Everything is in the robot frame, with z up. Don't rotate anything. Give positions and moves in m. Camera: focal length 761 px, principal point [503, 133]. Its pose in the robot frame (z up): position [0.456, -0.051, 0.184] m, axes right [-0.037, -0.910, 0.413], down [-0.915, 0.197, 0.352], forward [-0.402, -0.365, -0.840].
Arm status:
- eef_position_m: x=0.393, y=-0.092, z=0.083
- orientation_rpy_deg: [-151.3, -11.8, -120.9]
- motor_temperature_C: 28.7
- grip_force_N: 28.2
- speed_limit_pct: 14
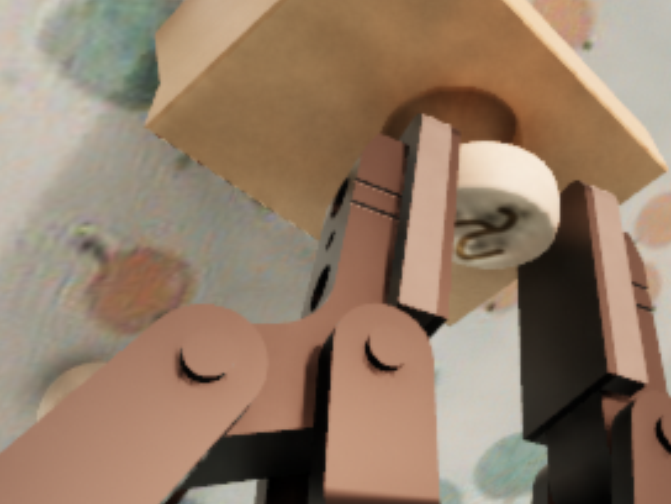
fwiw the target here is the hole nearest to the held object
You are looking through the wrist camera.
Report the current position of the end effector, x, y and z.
x=0.393, y=-0.092, z=0.083
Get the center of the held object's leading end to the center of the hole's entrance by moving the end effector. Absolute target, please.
x=0.395, y=-0.090, z=0.070
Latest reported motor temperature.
28.7 C
